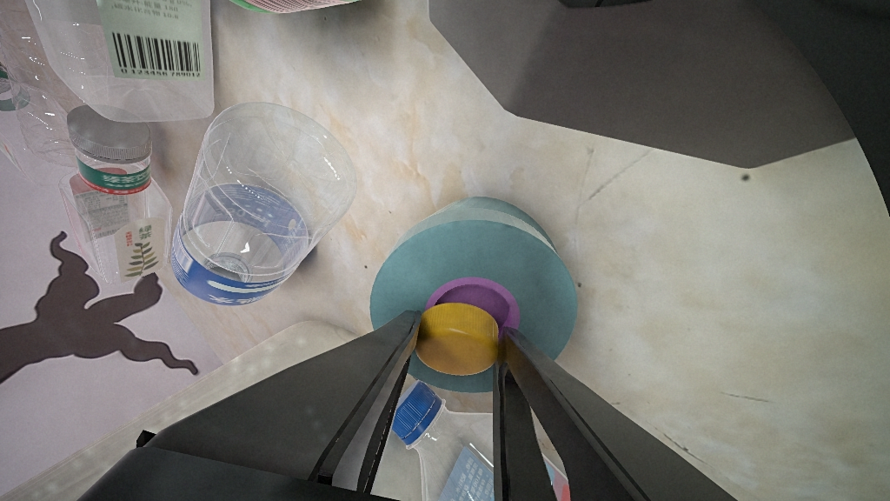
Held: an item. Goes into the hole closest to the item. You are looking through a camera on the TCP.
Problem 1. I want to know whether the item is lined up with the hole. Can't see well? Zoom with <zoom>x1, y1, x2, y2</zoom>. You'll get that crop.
<zoom>390, 280, 560, 450</zoom>
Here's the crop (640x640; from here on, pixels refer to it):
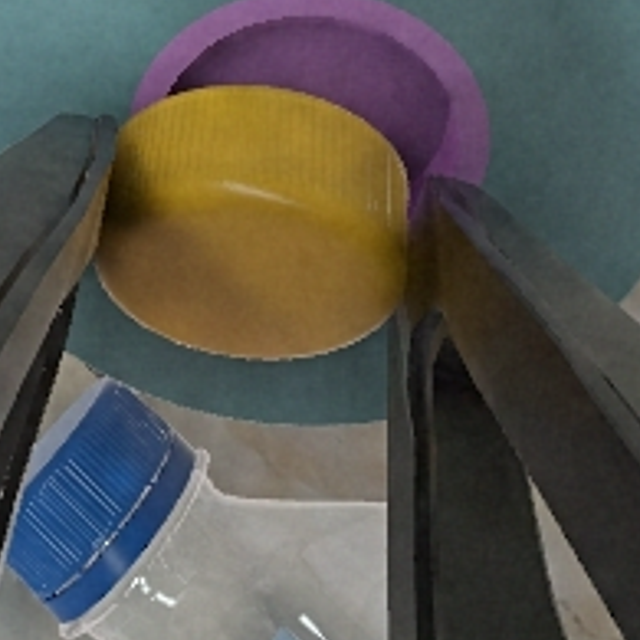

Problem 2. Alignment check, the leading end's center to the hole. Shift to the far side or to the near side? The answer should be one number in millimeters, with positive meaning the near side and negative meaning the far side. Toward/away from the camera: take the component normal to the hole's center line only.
0.5

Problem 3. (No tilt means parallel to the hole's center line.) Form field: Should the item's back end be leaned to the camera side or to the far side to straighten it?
The back end should be leaned 16° to the camera side.

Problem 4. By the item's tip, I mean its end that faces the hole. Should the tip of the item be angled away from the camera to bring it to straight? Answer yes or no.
yes

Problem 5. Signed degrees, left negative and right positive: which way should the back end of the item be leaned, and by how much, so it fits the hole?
+4°

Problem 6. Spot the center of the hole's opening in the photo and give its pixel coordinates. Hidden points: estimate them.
(307, 147)

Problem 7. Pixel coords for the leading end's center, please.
(255, 183)

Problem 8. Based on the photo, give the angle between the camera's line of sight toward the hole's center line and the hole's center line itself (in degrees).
36

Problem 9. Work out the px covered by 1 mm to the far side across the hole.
8.1

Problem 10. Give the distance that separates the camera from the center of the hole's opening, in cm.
11.9 cm

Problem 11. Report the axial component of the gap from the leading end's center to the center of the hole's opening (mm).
5.2

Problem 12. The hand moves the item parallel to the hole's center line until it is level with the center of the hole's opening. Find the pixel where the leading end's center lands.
(255, 151)

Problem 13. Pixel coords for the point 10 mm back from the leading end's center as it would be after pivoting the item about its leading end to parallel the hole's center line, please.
(253, 253)

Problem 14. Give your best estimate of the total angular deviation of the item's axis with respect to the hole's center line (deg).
17
